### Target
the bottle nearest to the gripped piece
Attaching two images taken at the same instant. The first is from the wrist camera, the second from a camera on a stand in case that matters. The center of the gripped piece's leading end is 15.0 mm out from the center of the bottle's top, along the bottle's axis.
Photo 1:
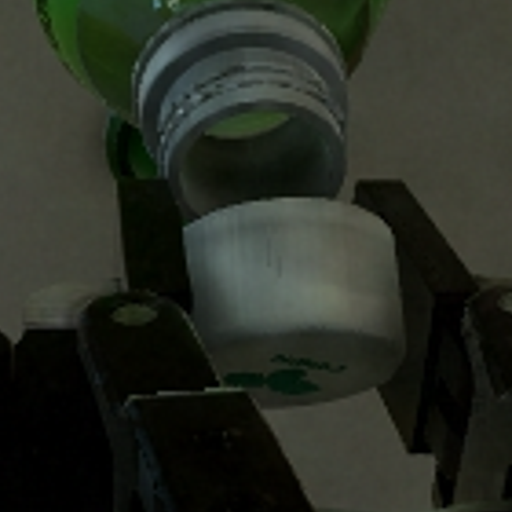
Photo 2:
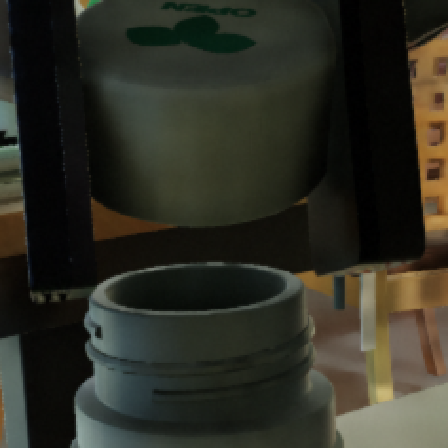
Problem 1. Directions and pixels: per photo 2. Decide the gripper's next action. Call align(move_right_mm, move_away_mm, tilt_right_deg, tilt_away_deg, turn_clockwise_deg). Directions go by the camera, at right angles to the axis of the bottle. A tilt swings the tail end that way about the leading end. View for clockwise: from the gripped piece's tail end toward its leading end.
align(-0.9, -0.4, -3, 22, 0)
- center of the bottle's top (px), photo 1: (257, 174)
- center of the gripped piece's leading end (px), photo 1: (278, 247)
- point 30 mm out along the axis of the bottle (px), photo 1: (285, 334)
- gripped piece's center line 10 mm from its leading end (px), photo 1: (284, 320)
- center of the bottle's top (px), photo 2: (194, 287)
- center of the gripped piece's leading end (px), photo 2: (195, 161)
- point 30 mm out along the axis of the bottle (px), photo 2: (180, 33)
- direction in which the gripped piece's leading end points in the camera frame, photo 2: [0.11, 0.83, 0.55]
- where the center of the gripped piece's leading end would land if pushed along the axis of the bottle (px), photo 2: (202, 285)
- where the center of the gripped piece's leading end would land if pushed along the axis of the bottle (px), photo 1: (264, 173)
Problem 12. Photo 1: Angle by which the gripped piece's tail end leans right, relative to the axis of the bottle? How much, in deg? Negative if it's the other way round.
-5
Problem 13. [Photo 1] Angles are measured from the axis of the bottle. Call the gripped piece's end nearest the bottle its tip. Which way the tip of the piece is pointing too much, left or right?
It points too much to the right.
